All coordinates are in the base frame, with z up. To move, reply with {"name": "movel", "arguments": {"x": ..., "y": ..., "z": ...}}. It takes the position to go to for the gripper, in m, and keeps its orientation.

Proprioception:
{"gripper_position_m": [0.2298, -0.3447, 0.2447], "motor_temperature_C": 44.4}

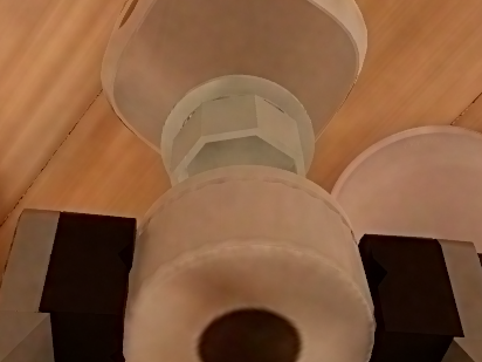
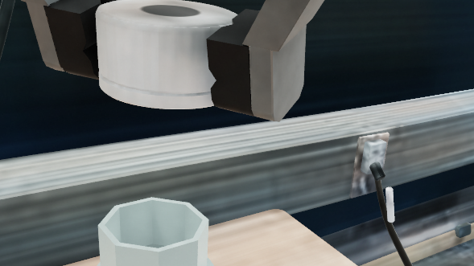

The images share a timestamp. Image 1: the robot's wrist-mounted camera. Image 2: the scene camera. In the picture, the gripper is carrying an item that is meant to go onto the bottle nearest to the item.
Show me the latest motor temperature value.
44.4 C
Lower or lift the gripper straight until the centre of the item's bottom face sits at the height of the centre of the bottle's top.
{"name": "movel", "arguments": {"x": 0.2298, "y": -0.3447, "z": 0.2128}}
